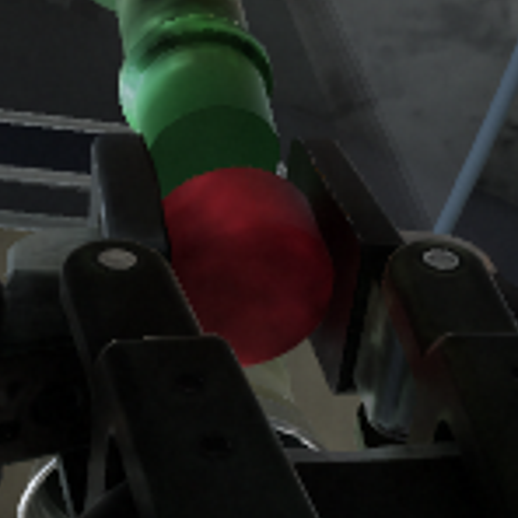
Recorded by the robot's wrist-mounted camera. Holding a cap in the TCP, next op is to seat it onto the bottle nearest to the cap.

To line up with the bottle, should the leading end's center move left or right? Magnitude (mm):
0.4 mm right

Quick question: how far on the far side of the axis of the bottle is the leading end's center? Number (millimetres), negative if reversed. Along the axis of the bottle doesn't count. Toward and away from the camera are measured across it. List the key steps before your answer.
Leading end at (228, 240), bottle at (213, 161)
Gap along the axis ≈ 23.0 mm
Pushed straight on, it lands at (205, 139)
Its miss has a component of 23.8 px to the near side
Scale that way ≈ 5.08 px/mm
Offset = 23.8 / 5.08 = 4.7 mm
Answer: -4.7

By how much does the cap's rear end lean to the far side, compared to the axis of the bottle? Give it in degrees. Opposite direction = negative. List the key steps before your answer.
If it were straight, the cap would be seen about 43° from end-on
It's seen about 37° from end-on
Its rear end leans 43 - 37 = 6° to the near side, so its leading end points to the far side
Answer: -6
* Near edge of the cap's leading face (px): (211, 168)
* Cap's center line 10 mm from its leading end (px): (241, 284)
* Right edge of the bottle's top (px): (280, 146)
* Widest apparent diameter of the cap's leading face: 176 px
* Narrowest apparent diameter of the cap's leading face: 137 px
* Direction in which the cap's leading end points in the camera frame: [-0.06, -0.46, 0.88]
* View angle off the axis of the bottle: 39°
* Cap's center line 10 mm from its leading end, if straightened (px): (239, 291)
